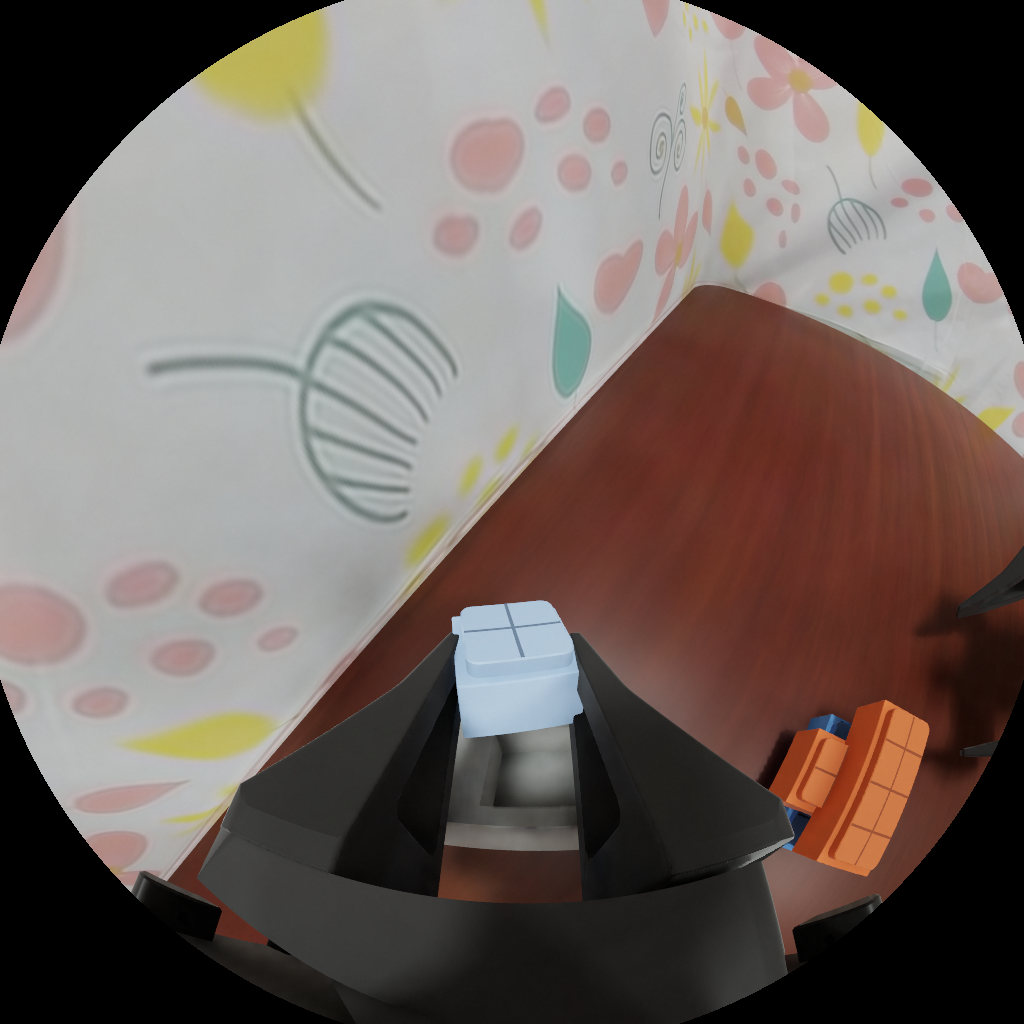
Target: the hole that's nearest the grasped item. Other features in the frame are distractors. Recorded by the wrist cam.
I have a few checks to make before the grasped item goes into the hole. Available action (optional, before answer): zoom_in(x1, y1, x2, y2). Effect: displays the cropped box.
zoom_in(330, 520, 660, 850)
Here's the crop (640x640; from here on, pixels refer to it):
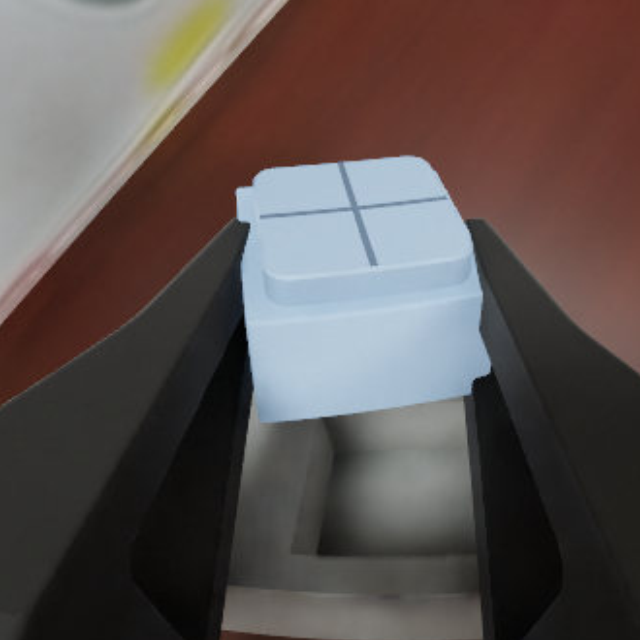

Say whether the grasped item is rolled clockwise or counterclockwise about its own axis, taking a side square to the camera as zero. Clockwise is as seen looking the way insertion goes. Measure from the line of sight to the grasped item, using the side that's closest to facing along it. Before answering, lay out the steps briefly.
Across its leading end, its midline runs from [251, 345] to [456, 320]
Square to the camera, that would run from [251, 333] to [460, 332]
So it's rolled about 10° counterclockwise
So: Counterclockwise

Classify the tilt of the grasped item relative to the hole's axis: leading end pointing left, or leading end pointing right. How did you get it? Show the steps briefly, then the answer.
Leading end at [355, 335]
20 mm back along its center line: [355, 232]
If it were straight, that would be at [330, 234]
The difference has a component of 24.7 px right
At about 7.28 px/mm, that's 24.7 / 7.28 = 3.4 mm
Its tail end leans asin(3.4 / 20) = 10° that way, so its leading end points left
So: Left

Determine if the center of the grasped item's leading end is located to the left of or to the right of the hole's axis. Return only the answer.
Left

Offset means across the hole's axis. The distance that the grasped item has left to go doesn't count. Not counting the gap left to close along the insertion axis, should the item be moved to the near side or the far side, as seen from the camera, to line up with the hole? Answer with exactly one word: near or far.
near

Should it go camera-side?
Yes.

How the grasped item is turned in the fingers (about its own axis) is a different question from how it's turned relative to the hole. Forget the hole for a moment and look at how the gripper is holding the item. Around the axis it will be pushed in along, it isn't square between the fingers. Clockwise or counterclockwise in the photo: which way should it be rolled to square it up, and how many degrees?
clockwise, 12 degrees

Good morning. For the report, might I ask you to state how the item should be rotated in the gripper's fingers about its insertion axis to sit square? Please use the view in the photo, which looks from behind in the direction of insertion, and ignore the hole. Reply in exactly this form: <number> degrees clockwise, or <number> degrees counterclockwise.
12 degrees clockwise

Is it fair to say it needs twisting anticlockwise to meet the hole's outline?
No

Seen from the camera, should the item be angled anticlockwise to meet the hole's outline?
No
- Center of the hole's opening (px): [401, 476]
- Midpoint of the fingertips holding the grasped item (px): [360, 247]
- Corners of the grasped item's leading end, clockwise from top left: [245, 281], [429, 261], [488, 391], [258, 424]
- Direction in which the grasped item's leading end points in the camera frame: [0.01, 0.96, 0.28]
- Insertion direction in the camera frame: [0.18, 0.94, 0.28]
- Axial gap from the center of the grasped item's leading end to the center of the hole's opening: 27.6 mm
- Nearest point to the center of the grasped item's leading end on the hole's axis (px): [375, 372]
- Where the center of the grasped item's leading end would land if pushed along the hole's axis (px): [383, 440]
